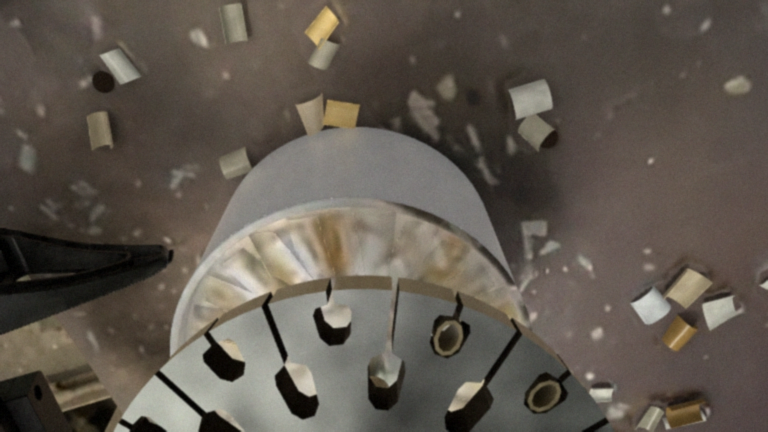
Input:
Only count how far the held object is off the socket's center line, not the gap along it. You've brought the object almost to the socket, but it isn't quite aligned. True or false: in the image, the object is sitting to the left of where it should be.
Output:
False

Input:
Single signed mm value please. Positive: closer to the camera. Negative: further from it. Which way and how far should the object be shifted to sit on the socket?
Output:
5.4

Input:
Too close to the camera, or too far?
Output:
Too far.

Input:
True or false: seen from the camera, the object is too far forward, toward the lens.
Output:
False

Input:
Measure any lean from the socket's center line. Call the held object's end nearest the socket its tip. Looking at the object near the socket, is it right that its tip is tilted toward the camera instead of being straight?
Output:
No

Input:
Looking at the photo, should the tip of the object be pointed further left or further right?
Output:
It should be pointed further left.

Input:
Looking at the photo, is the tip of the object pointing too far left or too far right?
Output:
It's pointing too far right.

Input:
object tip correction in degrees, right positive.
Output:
-1.6
